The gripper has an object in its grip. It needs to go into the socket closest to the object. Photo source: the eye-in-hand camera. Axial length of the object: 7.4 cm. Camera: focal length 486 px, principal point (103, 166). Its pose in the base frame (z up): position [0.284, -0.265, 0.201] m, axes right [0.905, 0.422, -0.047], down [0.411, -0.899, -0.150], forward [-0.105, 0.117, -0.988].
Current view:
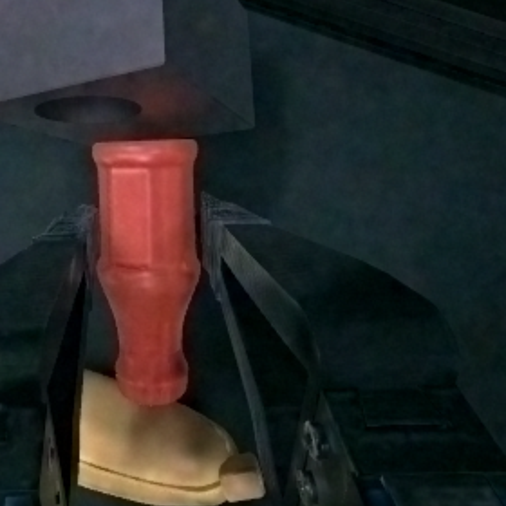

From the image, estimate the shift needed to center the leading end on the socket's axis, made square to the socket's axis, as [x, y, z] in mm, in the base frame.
[-14.5, -7.2, -0.2]
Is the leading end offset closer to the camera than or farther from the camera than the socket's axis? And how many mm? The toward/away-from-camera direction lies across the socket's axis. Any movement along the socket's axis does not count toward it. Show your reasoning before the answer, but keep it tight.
Leading end at (144, 140), socket at (88, 111)
Gap along the axis ≈ 9.5 mm
Pushed straight in, it lands at (143, 109)
Its miss has a component of 0.4 px closer to the camera
Scale that way ≈ 0.9 px/mm
Offset = 0.4 / 0.9 = 0.4 mm
Answer: 0.4 mm closer
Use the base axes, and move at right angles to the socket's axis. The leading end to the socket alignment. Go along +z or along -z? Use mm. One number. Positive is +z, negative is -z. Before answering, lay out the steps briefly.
Move right ≈ -16.1 mm, along [0.90, 0.44, -0.01]
Move farther from the camera ≈ 0.4 mm, along [-0.01, -0.01, -1.00]
z: -16.1 × -0.01 + 0.4 × -1.0 = -0.2 mm
Answer: -0.2
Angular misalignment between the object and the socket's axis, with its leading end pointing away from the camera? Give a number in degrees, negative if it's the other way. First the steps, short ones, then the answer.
If it were straight, the object would be seen about 78° from end-on
It's seen about 90° from end-on
Its tail end leans 90 - 78 = 12° farther from the camera, so its leading end points closer to the camera
Answer: -12
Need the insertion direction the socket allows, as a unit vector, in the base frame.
[-0.44, 0.90, 0.00]
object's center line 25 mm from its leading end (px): (147, 225)
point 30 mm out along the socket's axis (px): (90, 212)
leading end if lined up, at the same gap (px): (88, 142)
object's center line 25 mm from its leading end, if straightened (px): (147, 227)
